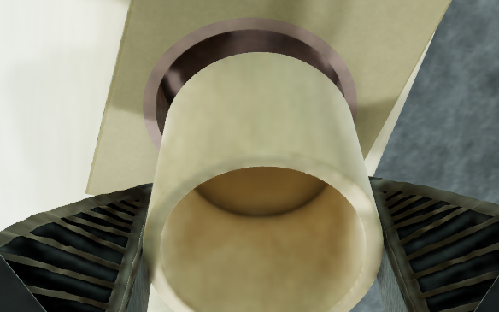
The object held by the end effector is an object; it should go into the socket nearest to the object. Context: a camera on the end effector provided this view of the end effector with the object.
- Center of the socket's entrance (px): [250, 113]
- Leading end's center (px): [259, 139]
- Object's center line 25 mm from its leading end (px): [261, 183]
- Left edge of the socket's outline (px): [156, 117]
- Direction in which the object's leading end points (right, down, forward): [-0.03, -0.53, 0.85]
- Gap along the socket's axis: 9 mm
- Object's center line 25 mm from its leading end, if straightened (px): [262, 194]
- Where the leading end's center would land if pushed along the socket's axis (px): [258, 122]

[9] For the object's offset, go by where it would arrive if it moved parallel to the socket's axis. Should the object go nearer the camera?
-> Yes

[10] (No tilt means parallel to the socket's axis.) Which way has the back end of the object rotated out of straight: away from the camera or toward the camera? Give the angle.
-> Toward the camera, 9°

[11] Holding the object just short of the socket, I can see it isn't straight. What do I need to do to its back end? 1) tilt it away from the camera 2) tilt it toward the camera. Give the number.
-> 1
